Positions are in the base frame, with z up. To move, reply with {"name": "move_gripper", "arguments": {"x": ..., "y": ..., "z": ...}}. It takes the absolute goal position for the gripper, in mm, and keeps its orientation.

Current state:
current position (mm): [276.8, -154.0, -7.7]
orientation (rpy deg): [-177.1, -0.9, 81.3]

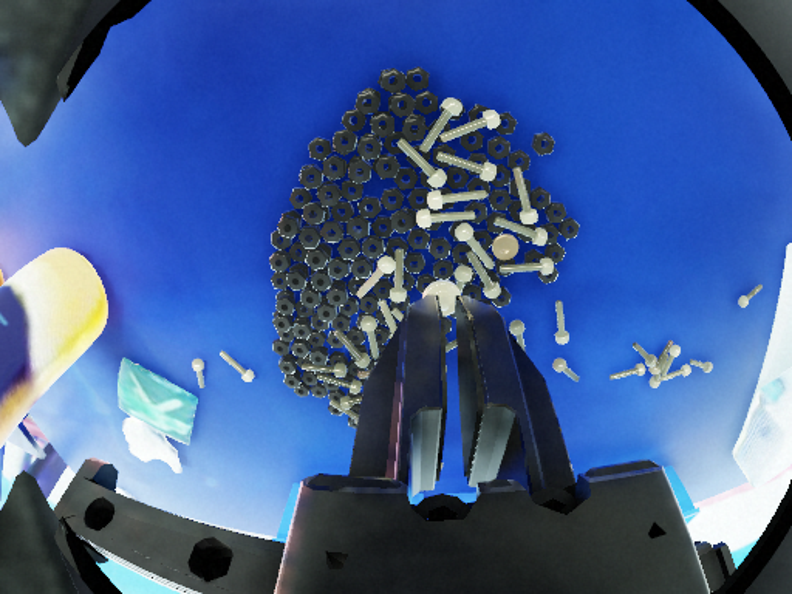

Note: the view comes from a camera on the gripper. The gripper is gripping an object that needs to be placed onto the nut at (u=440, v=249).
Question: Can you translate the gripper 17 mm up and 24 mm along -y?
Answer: {"name": "move_gripper", "arguments": {"x": 276.8, "y": -178.0, "z": 9.3}}

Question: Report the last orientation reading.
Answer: [-177.1, -0.9, 81.3]
